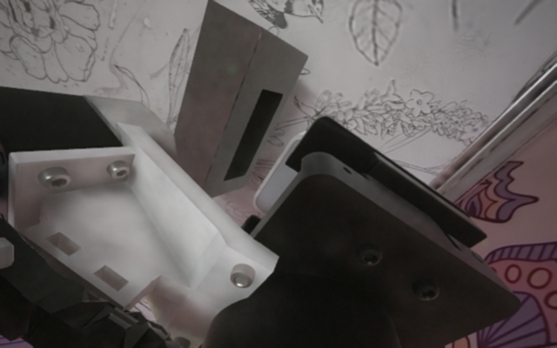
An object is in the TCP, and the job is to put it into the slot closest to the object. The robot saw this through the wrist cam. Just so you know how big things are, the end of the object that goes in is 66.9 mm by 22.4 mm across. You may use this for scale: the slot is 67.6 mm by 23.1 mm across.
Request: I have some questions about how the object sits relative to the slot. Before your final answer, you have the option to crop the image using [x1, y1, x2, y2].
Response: [180, 10, 400, 230]
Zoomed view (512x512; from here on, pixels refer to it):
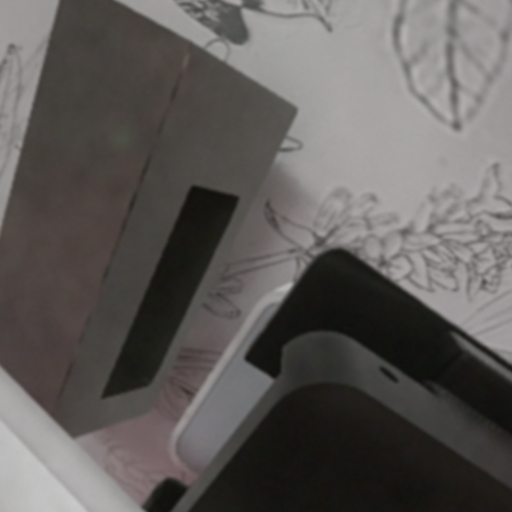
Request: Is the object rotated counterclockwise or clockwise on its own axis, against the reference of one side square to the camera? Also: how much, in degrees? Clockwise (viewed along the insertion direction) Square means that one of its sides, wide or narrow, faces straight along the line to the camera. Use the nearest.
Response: 26° counterclockwise
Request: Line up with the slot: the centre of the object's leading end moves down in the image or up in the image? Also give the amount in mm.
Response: 3.8 mm up
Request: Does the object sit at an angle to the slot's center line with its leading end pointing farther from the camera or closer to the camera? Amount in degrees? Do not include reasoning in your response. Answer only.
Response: 13° closer
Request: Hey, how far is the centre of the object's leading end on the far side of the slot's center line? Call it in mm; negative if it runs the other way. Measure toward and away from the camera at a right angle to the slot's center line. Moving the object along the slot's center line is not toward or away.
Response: 18.5
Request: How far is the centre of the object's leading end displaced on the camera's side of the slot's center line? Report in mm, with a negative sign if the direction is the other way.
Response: -18.5
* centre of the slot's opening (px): (167,302)
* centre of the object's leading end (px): (223,364)
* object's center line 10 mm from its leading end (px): (248,384)
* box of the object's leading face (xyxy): [162, 279, 286, 445]
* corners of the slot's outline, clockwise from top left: (191,184), (241,196), (151,385), (99,399)
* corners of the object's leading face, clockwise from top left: (264,289), (286,279), (192,420), (162,445)
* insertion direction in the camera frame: [-0.72, -0.61, 0.34]
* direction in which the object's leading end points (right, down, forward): [-0.78, -0.61, 0.12]
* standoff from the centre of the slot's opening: 18.0 mm
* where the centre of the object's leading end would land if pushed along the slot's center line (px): (183,331)
